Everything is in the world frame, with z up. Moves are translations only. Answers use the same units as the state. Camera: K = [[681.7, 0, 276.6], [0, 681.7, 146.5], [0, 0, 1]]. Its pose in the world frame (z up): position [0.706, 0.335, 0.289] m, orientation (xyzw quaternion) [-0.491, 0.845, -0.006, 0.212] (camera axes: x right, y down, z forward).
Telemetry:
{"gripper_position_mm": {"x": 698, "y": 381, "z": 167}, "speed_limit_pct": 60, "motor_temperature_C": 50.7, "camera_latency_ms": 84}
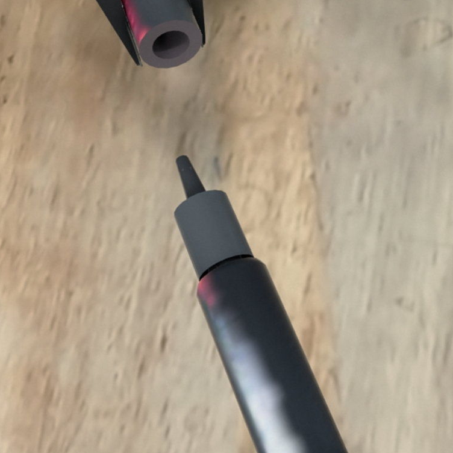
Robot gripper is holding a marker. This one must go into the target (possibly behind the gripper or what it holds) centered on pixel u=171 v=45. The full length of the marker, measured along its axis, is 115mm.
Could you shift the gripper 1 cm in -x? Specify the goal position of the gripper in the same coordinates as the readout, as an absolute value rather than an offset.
{"x": 688, "y": 381, "z": 167}

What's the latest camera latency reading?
84 ms
